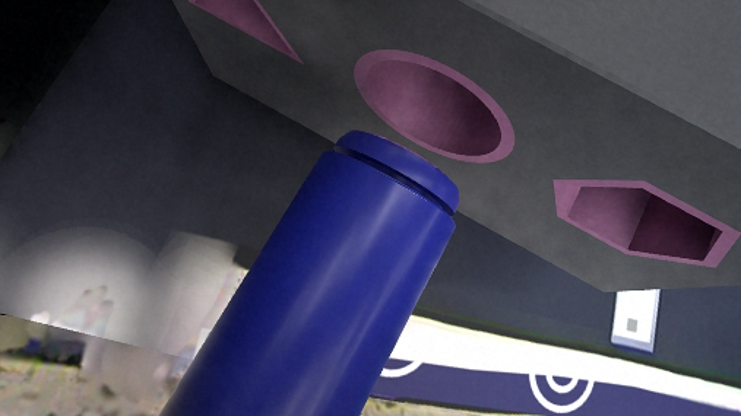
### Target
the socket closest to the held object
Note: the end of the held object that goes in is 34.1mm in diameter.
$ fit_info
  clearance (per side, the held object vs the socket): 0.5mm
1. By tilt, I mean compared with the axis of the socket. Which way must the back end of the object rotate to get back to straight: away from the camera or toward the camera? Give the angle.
Toward the camera, 8°
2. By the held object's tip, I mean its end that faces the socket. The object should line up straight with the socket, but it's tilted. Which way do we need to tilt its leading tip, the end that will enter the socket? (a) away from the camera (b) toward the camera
a
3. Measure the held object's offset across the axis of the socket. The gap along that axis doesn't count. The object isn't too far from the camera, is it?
No, it isn't.
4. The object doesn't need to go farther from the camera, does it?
Yes, it does.
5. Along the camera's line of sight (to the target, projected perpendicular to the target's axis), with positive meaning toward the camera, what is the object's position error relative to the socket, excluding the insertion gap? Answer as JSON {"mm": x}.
{"mm": 5.3}
